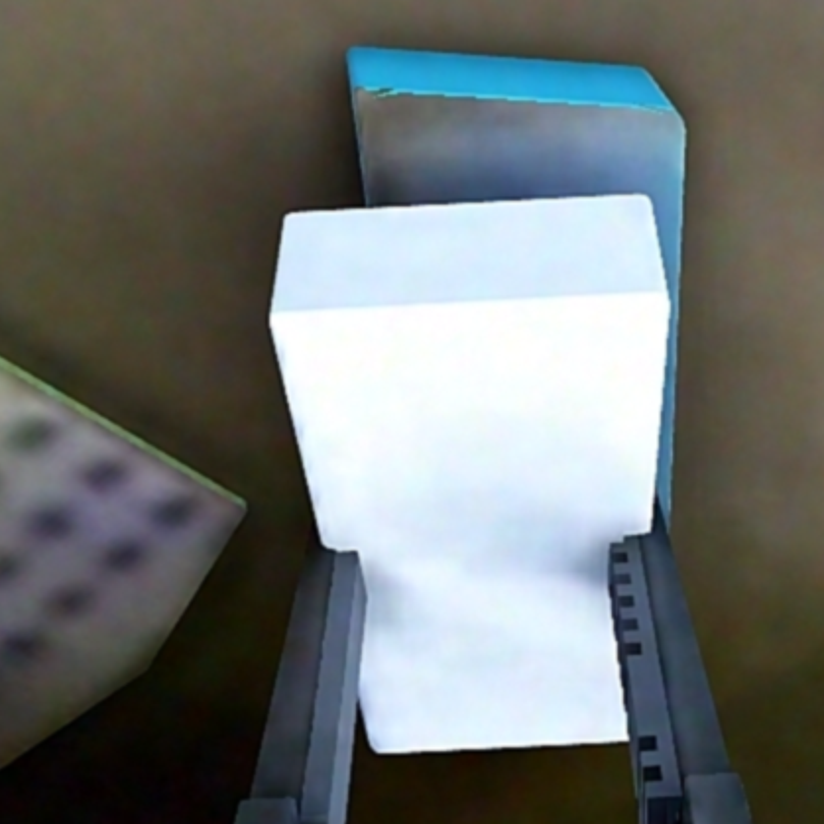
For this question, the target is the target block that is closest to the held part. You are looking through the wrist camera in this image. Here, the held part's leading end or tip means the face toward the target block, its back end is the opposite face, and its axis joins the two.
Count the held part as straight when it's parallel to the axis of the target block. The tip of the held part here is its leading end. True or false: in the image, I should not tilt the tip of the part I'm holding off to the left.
False

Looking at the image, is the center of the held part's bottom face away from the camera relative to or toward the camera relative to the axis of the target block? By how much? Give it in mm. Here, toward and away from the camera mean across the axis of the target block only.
Toward, 2.8 mm

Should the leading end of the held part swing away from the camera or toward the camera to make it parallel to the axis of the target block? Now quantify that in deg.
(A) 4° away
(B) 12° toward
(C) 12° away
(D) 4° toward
C

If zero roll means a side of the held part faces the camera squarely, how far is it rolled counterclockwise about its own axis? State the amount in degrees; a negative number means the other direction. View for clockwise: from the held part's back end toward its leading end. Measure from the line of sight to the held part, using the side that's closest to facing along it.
2

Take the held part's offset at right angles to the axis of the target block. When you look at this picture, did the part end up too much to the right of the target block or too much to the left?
left
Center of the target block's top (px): (534, 396)
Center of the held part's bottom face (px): (488, 465)
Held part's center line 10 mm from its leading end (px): (490, 521)
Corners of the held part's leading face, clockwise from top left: (283, 212), (650, 193), (629, 639), (375, 654)
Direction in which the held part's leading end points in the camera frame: [-0.04, -0.66, 0.75]
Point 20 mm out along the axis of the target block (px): (559, 473)
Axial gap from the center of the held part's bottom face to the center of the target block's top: 16.8 mm
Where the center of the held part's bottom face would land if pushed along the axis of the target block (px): (472, 400)
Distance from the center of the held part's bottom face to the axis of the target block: 10.3 mm
